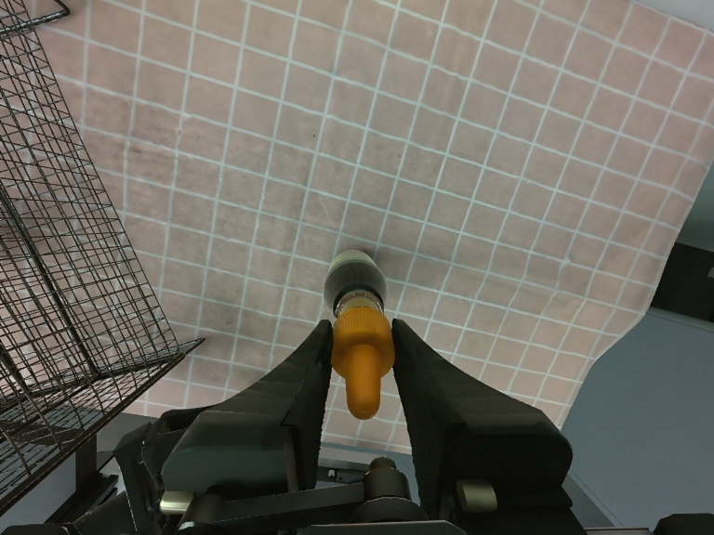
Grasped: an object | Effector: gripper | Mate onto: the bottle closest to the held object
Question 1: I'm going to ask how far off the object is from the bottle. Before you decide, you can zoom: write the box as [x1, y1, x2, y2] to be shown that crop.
[290, 290, 440, 440]
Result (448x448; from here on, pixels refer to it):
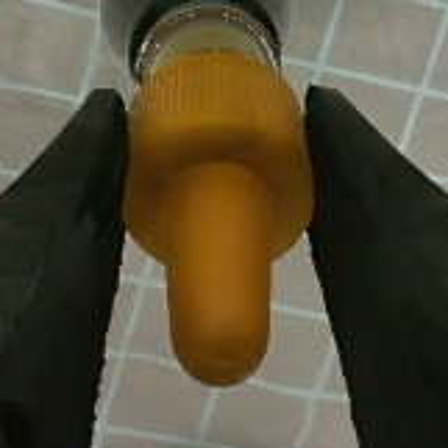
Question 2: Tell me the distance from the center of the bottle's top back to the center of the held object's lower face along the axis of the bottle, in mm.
4.8
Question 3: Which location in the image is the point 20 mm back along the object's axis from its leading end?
x=218, y=207
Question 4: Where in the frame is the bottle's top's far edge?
x=223, y=175
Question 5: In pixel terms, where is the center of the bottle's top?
x=213, y=113
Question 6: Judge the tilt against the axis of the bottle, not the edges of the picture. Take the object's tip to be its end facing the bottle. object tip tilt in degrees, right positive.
4
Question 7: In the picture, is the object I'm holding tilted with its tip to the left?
No
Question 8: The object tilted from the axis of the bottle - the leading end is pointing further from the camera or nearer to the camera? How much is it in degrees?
8° nearer
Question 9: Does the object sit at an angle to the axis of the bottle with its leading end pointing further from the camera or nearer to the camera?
Nearer
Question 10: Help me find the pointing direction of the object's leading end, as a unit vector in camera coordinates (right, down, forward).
[0.00, -0.33, 0.94]
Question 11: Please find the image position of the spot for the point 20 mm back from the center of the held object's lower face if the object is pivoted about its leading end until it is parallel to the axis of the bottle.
x=224, y=190
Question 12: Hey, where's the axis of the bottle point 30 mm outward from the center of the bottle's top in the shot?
x=229, y=209
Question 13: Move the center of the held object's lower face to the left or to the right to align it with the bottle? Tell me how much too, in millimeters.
0.2 mm right
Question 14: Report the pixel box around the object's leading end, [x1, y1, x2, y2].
[126, 49, 302, 197]
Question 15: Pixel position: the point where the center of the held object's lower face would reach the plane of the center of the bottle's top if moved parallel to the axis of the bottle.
x=213, y=114
